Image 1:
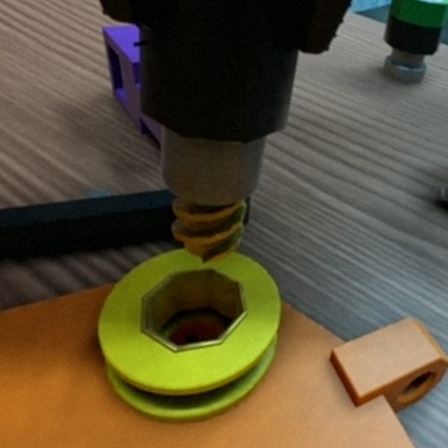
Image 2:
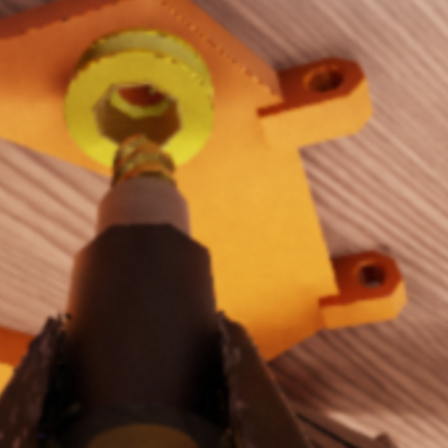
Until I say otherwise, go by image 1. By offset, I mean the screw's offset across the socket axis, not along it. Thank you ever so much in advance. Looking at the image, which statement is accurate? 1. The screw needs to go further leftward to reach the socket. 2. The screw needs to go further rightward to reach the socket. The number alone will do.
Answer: 1
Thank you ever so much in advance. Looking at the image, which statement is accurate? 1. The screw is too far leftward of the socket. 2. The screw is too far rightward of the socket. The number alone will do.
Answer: 2
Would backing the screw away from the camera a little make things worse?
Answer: Yes
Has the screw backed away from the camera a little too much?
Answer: Yes
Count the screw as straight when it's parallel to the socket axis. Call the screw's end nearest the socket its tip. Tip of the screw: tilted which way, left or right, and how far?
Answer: 3° to the left
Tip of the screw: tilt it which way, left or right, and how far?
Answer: 3° to the right
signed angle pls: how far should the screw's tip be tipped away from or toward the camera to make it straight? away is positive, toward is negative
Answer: +2°
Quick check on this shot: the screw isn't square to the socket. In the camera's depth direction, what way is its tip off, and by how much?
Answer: Toward the camera, 2°
